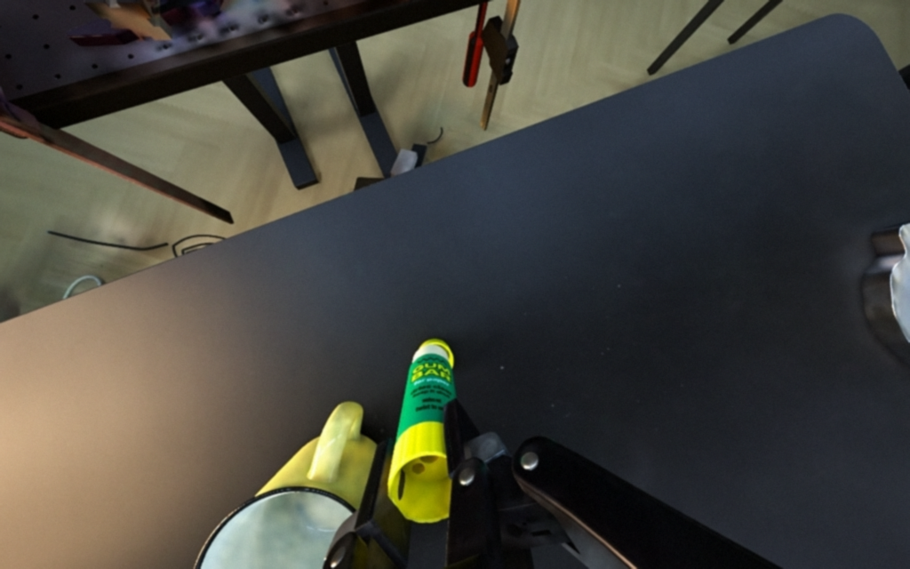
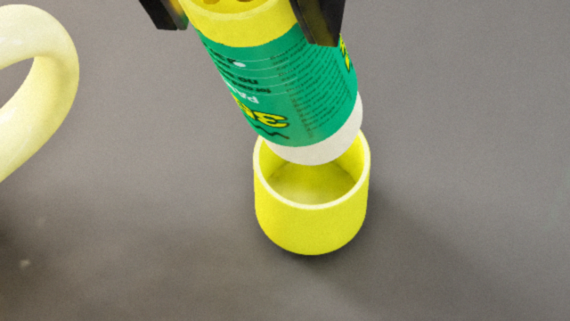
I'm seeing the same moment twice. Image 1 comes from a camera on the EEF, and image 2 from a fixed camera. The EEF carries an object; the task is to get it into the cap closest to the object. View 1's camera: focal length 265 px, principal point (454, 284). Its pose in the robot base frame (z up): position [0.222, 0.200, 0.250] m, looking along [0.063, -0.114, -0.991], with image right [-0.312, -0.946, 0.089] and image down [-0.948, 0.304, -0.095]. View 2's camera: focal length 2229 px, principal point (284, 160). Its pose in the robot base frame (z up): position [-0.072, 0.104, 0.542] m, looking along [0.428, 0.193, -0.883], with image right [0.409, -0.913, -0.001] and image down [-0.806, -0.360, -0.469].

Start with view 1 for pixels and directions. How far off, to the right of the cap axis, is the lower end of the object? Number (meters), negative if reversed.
-0.003
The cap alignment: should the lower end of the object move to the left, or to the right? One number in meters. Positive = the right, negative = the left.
0.003
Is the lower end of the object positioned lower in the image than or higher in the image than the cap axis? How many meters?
0.004 m higher
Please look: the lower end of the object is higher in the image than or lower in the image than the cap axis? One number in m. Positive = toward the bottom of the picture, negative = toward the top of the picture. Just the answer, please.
-0.004
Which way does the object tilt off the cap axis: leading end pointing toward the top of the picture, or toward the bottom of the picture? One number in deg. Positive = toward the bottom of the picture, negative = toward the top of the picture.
-14
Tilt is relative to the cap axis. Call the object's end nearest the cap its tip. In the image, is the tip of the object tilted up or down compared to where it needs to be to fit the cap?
up
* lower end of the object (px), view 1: (431, 359)
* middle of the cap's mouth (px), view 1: (434, 361)
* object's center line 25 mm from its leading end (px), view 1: (430, 374)
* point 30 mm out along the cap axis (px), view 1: (435, 369)
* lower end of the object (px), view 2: (313, 120)
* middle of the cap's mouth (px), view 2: (311, 157)
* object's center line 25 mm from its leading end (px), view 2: (297, 88)
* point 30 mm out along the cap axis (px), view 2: (312, 101)
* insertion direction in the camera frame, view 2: [0.00, 0.47, 0.88]
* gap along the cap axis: 0.011 m
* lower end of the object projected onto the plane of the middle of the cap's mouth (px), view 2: (312, 141)
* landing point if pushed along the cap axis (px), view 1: (431, 356)
